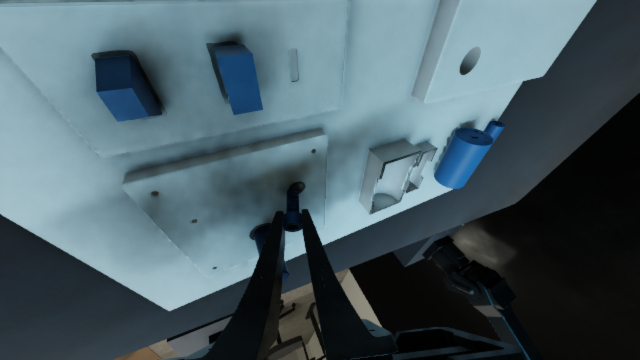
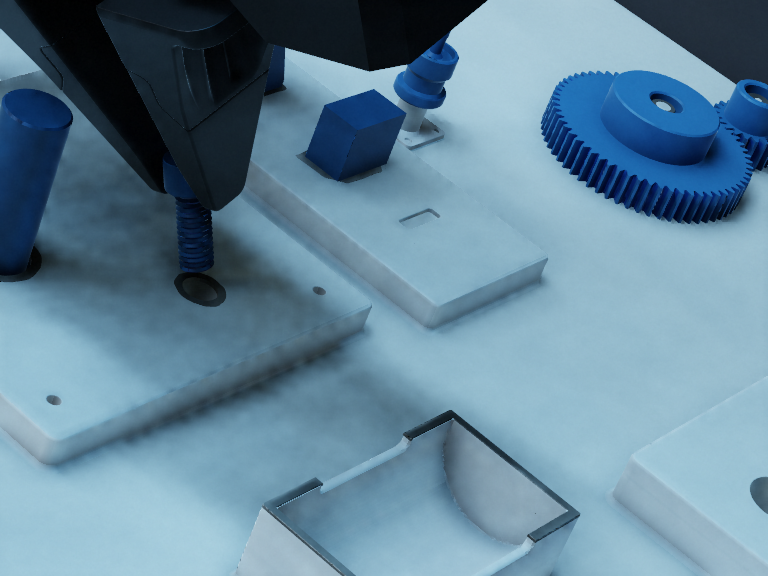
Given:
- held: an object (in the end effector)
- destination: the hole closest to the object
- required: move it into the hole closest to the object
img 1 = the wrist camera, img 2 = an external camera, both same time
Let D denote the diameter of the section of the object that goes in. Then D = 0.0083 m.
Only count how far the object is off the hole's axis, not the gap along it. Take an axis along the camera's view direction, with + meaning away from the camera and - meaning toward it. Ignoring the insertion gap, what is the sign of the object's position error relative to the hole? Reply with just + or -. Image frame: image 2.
+
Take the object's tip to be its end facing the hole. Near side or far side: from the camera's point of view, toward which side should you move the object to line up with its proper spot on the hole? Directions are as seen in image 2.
Near side
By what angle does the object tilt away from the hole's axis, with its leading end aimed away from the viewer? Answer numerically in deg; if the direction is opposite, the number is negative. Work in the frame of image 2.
-5
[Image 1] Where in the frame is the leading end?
[292, 191]
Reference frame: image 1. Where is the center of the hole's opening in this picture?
[297, 188]
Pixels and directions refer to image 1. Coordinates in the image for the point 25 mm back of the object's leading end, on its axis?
[293, 223]
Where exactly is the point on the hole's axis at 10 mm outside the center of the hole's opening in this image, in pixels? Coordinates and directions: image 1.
[302, 197]
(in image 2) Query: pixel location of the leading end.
[196, 264]
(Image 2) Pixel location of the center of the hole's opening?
[200, 289]
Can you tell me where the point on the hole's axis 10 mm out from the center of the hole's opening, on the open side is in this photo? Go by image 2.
[212, 255]
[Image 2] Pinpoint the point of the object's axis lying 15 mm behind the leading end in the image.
[193, 207]
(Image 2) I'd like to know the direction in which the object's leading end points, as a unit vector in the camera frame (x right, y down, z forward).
[0.02, 0.89, 0.46]
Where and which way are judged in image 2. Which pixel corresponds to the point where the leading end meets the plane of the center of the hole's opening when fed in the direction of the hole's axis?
[192, 275]
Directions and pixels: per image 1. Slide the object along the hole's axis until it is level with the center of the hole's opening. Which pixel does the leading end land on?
[291, 188]
